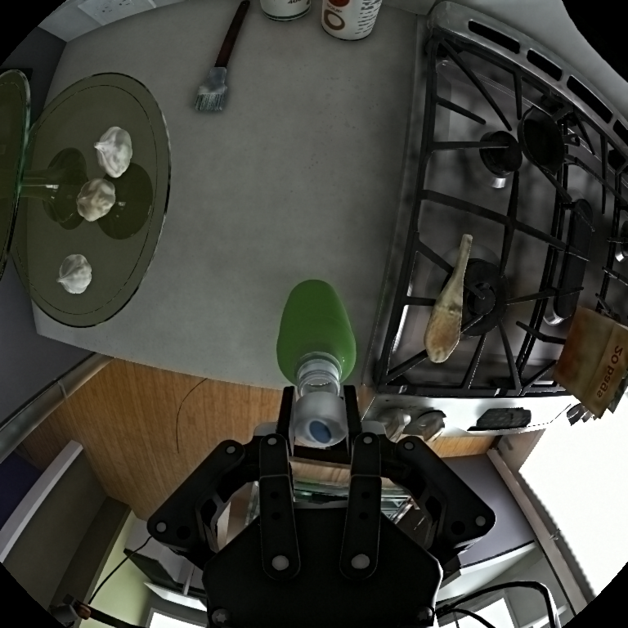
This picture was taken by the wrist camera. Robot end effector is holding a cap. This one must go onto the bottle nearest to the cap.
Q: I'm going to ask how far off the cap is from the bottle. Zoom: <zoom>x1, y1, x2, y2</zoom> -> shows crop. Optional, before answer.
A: <zoom>280, 340, 390, 450</zoom>
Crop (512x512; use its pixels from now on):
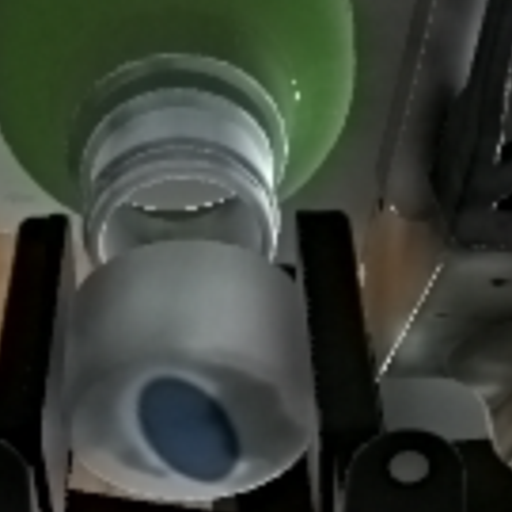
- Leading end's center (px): (187, 326)
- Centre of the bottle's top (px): (181, 247)
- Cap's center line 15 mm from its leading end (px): (188, 418)
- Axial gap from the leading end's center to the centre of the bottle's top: 18.3 mm
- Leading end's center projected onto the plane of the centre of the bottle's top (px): (184, 243)
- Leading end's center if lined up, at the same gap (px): (185, 330)
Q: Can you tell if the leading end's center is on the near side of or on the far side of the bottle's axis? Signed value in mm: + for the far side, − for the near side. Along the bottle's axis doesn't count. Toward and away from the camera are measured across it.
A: -0.7
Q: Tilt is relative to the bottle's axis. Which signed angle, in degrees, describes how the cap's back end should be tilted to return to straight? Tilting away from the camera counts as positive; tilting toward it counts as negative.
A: -8°
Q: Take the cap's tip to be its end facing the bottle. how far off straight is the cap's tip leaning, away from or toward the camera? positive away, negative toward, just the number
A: -8°
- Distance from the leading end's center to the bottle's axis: 0.8 mm
